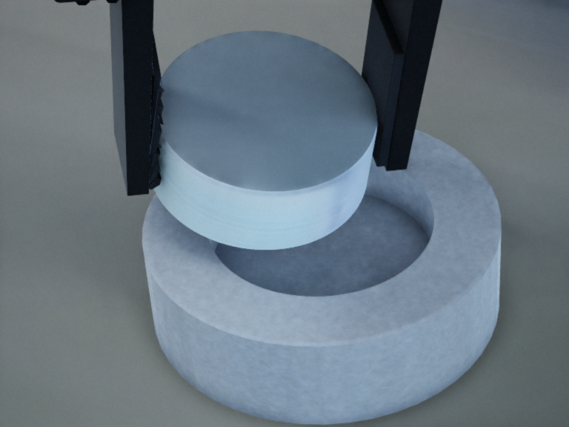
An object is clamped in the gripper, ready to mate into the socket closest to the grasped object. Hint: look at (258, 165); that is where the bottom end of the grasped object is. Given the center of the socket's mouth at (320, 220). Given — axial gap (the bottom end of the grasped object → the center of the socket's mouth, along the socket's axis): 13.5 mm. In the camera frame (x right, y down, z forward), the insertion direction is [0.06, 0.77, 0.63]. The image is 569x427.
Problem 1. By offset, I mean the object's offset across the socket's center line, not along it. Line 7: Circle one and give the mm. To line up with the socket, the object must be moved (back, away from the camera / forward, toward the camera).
Forward, toward the camera, 13 mm
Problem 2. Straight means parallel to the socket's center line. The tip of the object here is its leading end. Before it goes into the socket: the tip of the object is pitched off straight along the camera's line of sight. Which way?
Away from the lens
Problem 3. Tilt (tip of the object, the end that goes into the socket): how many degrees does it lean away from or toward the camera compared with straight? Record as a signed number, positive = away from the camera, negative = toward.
10°
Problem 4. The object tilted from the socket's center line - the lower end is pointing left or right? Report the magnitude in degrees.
left, 8°
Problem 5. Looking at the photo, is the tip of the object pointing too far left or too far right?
It's pointing too far left.
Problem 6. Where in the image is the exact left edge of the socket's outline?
(207, 228)
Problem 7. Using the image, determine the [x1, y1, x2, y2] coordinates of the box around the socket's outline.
[208, 151, 434, 296]
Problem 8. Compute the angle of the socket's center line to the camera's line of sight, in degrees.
50°
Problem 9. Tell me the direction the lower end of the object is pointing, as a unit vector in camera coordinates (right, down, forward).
[-0.09, 0.65, 0.75]
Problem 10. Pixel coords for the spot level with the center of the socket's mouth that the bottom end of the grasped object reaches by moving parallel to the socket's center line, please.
(261, 199)
